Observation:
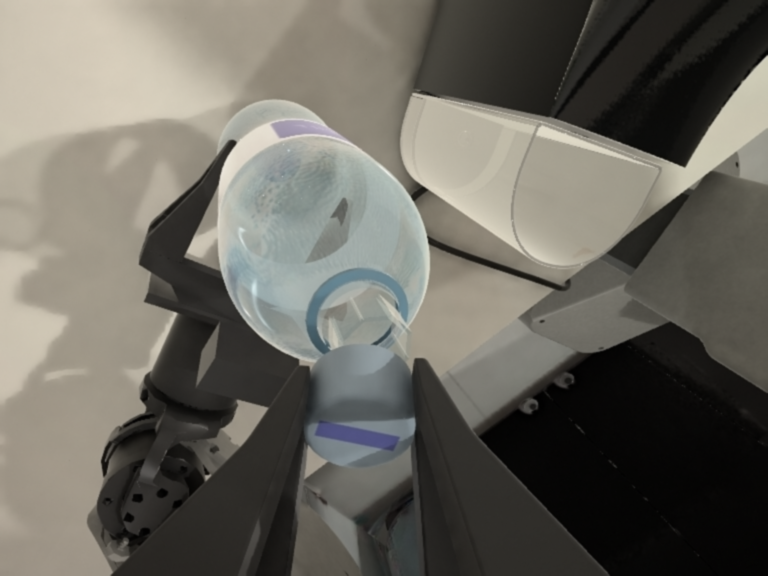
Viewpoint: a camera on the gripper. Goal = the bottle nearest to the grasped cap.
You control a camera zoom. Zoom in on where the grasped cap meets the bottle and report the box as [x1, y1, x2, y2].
[220, 230, 440, 450]
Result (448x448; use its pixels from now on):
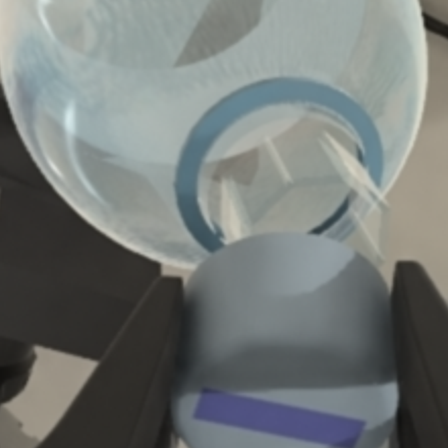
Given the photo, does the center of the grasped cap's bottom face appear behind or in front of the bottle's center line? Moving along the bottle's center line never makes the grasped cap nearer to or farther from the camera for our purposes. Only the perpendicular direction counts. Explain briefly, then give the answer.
Leading end at (286,313), bottle at (316,244)
Gap along the axis ≈ 5.2 mm
Pushed straight on, it lands at (277,291)
Its miss has a component of 26.0 px away from the viewer
Scale that way ≈ 5.77 px/mm
Offset = 26.0 / 5.77 = 4.5 mm
Final answer: behind
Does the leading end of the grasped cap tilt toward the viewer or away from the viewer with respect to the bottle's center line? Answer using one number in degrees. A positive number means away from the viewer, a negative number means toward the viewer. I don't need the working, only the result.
-1
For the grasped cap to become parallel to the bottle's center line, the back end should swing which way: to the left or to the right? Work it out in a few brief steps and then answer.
Leading end at (286,313)
10 mm back along its center line: (285,370)
If it were straight, that would be at (306,361)
The difference has a component of 22.9 px to the left
At about 8.01 px/mm, that's 22.9 / 8.01 = 2.9 mm
Its back end leans asin(2.9 / 10) = 17° that way, so its leading end points to the right
Final answer: right
